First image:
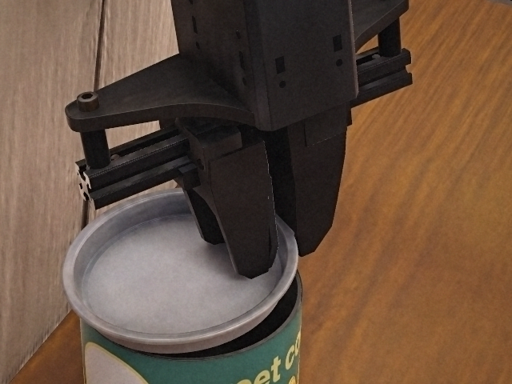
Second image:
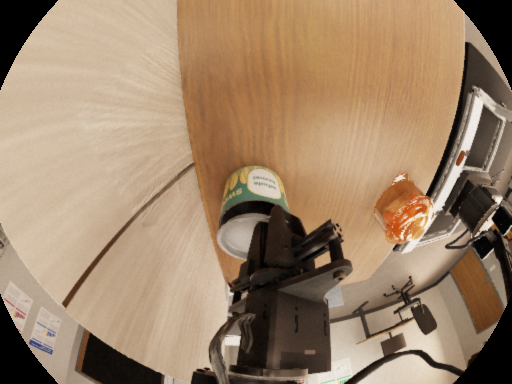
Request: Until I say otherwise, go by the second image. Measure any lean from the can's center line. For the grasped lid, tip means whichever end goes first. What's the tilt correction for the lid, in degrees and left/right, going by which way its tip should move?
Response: 4° left
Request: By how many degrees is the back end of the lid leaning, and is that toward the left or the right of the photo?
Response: 4°, toward the left.
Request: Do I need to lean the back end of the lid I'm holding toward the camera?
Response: Yes.
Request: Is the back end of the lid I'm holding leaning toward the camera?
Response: No.
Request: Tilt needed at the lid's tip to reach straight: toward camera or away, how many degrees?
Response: Away, 4°
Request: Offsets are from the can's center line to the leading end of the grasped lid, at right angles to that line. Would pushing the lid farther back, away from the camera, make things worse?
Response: Yes
